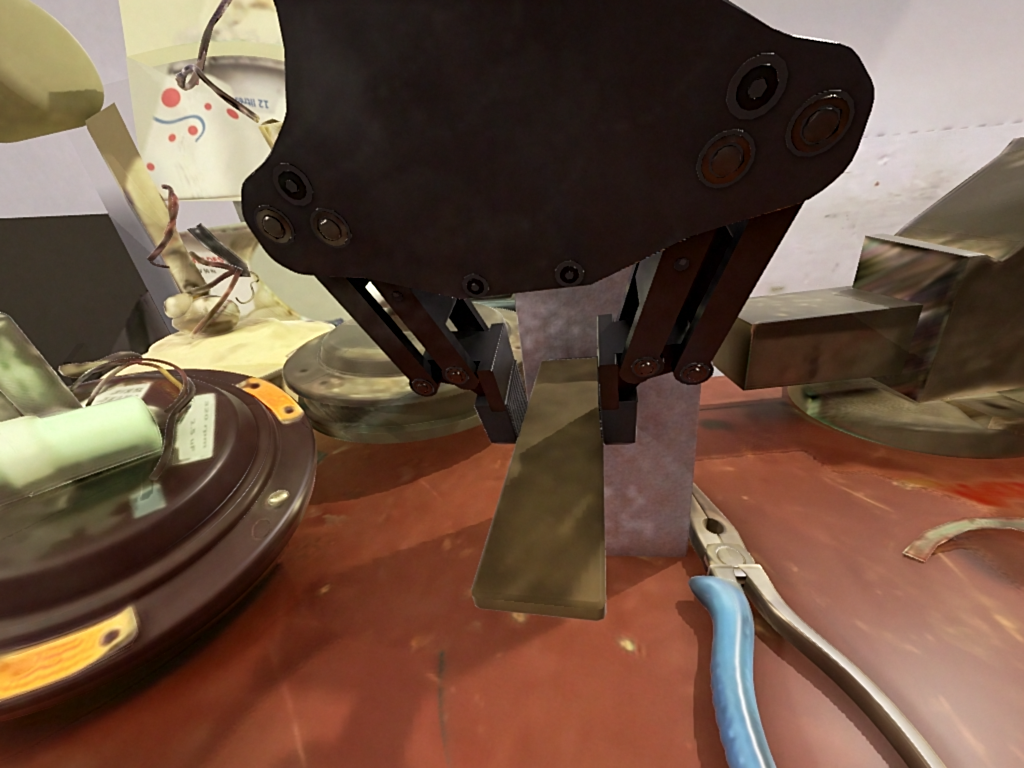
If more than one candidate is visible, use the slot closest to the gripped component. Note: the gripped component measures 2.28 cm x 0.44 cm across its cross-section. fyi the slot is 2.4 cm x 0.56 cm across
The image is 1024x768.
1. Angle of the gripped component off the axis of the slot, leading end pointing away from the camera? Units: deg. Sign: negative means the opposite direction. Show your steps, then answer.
If it were straight, the gripped component would be seen about 23° from end-on
It's seen about 25° from end-on
Its tail end leans 25 - 23 = 2° away from the camera, so its leading end points toward the camera
Answer: -2
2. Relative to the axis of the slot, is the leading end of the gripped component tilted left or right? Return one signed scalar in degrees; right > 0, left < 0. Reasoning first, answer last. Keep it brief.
Leading end at [571, 363]
50 mm back along its center line: [559, 442]
If it were straight, that would be at [570, 437]
The difference has a component of 11.0 px left
At about 3.8 px/mm, that's 11.0 / 3.8 = 2.9 mm
Its tail end leans asin(2.9 / 50) = 3° that way, so its leading end points right
Answer: 3
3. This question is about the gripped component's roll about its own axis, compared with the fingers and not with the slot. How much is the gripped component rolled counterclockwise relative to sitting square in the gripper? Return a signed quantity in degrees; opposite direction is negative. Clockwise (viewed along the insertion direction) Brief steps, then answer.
Across its leading end, its midline runs from [541, 364] to [602, 362]
Square in the fingers, that would run from [541, 365] to [602, 361]
So it's rolled about 1° clockwise
Answer: -1
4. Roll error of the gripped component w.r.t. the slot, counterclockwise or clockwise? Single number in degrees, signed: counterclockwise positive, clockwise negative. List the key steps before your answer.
Across its leading end, its midline runs from [541, 364] to [602, 362]
Matched to the slot, that would run from [541, 364] to [602, 362]
So it's rolled about 0°
Answer: 0
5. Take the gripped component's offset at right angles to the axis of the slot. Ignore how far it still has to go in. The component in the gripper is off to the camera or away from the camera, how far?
To the camera, 1.6 mm.
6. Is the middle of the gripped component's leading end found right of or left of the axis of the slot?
left
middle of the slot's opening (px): [579, 363]
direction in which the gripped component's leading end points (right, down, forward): [0.19, -0.47, 0.86]
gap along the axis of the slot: 3.1 mm
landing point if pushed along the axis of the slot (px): [571, 360]
